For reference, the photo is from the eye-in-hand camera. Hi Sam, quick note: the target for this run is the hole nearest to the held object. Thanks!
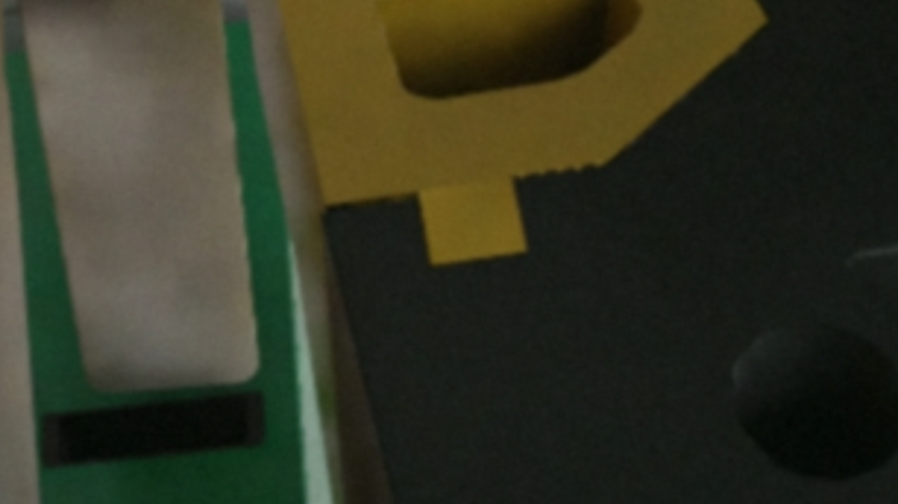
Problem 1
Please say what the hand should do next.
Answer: Tilt the held object's back end 4° left, pivoting on its leading end. Move the held object 3 mm left and 2 mm to the near side. Then push it straight in.
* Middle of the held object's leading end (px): (173, 375)
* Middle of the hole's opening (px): (152, 429)
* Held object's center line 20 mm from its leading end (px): (149, 210)
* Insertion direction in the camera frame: [0.21, 0.73, 0.65]
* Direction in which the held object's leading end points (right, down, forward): [0.13, 0.73, 0.67]
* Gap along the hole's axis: 4 mm
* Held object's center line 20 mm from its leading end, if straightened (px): (128, 210)
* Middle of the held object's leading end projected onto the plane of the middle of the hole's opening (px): (180, 403)
